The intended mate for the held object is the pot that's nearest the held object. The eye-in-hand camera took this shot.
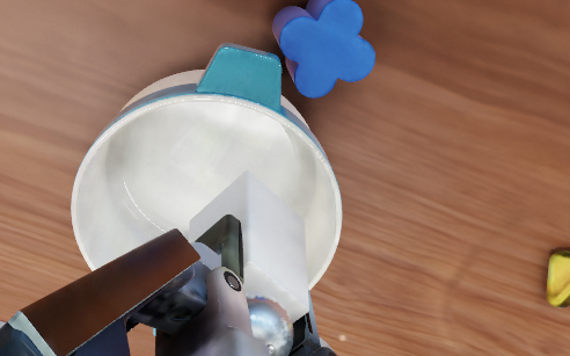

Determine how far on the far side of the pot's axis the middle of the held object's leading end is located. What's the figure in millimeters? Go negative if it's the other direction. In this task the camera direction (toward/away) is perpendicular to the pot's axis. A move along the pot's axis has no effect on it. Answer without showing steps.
-11.4
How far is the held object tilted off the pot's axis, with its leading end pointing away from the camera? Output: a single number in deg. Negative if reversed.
0.3
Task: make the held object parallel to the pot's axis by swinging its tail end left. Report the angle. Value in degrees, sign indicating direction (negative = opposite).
-0.1
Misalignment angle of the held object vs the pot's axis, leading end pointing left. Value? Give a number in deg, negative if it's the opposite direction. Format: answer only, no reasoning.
-0.1
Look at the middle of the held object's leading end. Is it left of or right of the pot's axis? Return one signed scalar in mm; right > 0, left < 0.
17.6
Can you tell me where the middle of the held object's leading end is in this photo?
[246, 220]
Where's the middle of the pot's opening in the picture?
[207, 227]
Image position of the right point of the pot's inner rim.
[336, 230]
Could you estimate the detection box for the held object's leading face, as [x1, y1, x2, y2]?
[188, 167, 305, 268]
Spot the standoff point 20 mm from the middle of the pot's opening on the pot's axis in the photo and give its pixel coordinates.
[204, 252]
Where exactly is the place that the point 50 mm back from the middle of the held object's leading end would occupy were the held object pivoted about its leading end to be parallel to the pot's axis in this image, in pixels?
[249, 297]
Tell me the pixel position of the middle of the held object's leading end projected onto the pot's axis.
[205, 241]
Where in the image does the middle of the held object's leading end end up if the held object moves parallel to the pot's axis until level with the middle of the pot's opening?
[246, 206]
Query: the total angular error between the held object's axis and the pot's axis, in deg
0.3°
